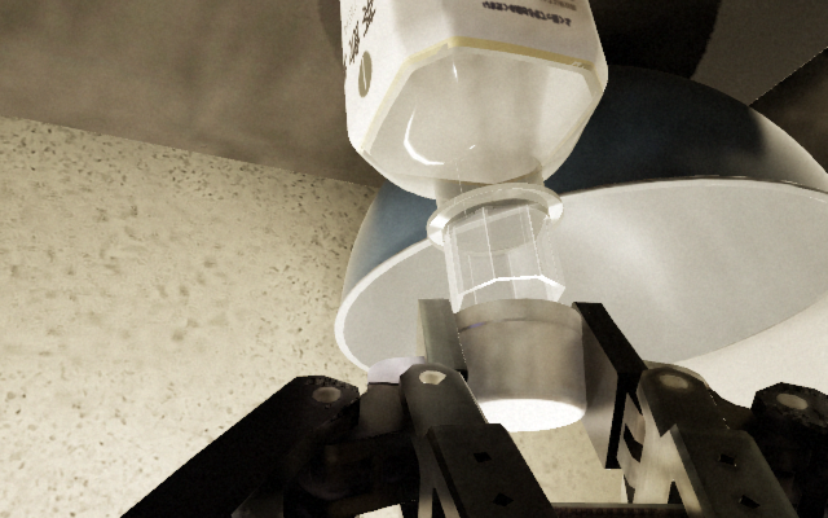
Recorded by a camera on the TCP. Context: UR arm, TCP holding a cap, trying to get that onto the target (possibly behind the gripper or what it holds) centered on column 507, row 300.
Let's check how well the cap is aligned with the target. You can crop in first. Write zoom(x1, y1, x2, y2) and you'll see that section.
zoom(390, 250, 590, 450)
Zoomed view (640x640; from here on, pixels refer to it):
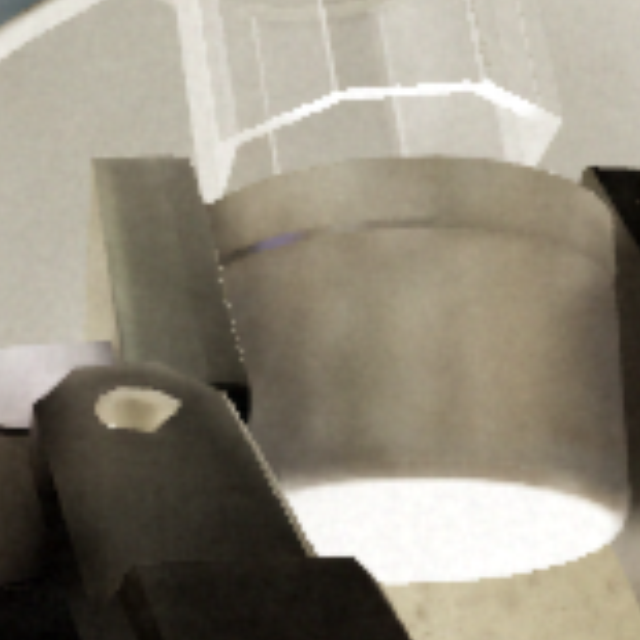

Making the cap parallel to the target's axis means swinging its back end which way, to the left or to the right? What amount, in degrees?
6 degrees right

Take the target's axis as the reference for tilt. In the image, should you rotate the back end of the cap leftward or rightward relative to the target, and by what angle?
Rightward, 6°

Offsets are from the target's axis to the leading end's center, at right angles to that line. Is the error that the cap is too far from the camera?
Yes

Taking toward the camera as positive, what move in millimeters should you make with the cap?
4.7 mm

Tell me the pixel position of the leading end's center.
(391, 240)

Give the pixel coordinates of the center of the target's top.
(378, 162)

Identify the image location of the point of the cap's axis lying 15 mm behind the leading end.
(404, 441)

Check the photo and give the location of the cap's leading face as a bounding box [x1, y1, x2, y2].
[175, 153, 613, 313]

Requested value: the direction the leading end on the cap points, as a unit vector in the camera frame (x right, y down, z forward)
[0.00, -0.89, 0.45]

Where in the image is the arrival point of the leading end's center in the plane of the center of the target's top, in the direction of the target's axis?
(382, 186)

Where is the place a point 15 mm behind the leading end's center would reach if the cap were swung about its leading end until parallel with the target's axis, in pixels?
(425, 441)
